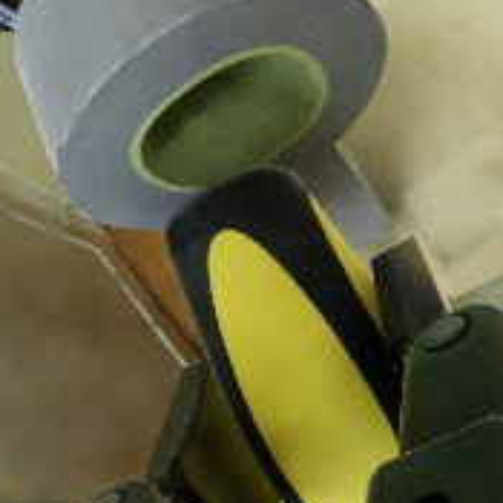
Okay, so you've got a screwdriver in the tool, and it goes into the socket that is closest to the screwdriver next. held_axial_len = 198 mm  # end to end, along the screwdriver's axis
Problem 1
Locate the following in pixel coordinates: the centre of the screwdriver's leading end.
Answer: (220, 187)

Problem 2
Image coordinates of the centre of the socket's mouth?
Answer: (233, 125)

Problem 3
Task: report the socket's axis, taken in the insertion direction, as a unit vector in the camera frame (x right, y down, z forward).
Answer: [-0.44, -0.73, 0.52]

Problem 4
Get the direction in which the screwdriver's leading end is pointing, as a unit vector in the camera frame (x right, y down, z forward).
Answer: [-0.46, -0.84, 0.28]

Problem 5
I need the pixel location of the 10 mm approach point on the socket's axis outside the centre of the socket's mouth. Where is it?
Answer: (263, 178)

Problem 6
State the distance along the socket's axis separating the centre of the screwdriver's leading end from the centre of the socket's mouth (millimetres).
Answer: 3.1

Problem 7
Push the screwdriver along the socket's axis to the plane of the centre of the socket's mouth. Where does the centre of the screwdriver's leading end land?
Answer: (212, 171)

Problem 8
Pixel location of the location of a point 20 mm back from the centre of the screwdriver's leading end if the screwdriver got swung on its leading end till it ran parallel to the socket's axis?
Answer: (277, 295)

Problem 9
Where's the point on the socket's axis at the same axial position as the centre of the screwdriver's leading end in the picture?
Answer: (242, 141)

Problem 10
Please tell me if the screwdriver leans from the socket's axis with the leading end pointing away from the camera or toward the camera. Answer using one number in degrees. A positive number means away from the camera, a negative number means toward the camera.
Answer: -16

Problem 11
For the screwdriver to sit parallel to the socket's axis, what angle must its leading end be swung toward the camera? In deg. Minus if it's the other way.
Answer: -16

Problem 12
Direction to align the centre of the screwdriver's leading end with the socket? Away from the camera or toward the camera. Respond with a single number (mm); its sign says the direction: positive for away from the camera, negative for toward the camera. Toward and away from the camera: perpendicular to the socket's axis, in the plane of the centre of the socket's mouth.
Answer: -9.3

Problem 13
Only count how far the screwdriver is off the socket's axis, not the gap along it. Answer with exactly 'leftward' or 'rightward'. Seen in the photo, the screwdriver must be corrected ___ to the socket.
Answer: rightward

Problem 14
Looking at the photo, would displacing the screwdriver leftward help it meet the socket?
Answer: No
